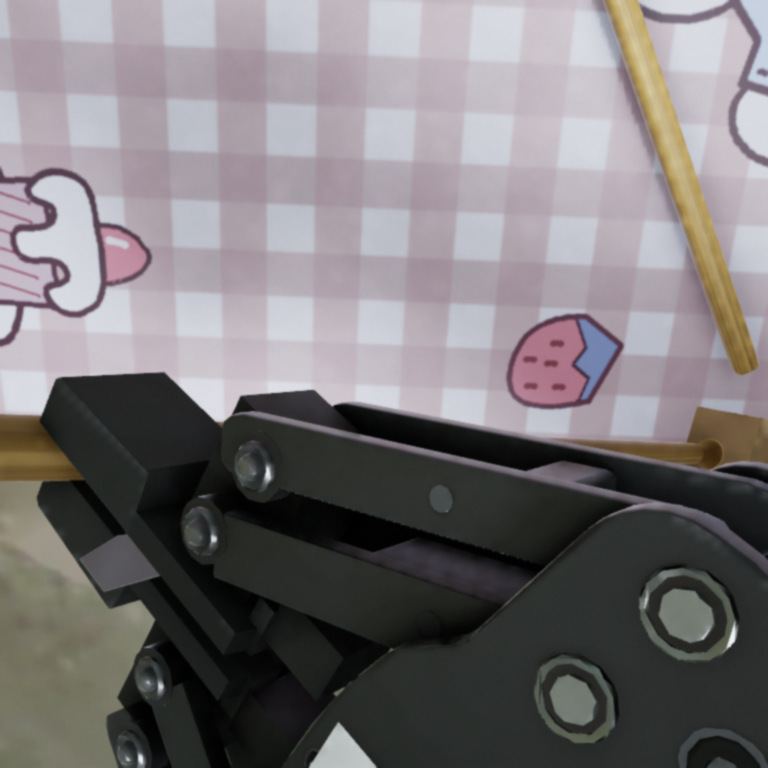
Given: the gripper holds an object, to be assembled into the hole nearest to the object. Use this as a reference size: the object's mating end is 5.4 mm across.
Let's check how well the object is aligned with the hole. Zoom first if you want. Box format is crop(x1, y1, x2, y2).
crop(610, 390, 730, 510)
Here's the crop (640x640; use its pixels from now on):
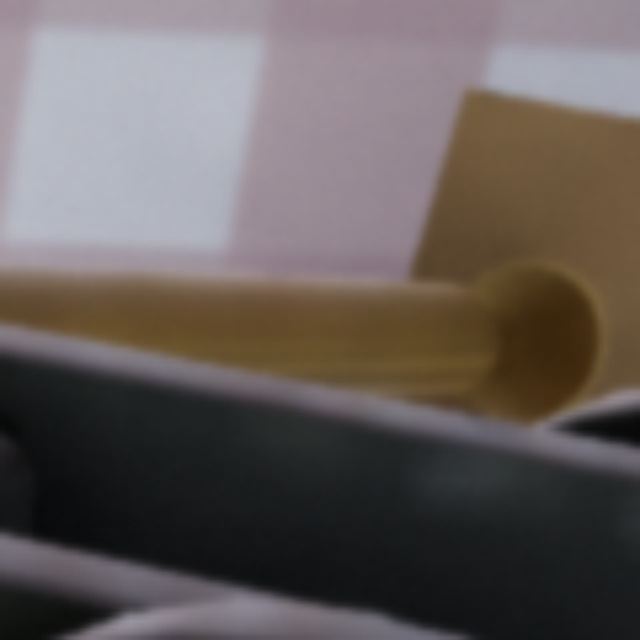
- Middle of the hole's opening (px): [523, 344]
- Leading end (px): [458, 338]
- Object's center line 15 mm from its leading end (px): [300, 336]
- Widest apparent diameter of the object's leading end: 108 px
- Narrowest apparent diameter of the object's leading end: 101 px
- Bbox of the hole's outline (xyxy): [449, 265, 599, 423]
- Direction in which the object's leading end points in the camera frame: [0.72, 0.06, 0.69]
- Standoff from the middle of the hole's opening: 2.7 mm
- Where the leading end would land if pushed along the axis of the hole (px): [487, 351]
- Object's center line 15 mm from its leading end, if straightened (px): [286, 261]
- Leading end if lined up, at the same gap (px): [494, 331]
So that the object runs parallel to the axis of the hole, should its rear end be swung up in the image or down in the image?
Up
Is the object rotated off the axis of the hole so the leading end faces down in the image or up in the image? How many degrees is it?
10.9 deg up
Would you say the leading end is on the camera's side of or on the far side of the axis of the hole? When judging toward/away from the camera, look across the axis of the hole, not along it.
Far side
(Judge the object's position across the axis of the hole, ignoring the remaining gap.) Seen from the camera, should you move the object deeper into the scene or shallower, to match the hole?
Shallower
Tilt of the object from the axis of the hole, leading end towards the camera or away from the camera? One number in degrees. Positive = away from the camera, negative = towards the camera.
8.0
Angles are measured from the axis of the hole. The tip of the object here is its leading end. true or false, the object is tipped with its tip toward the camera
false
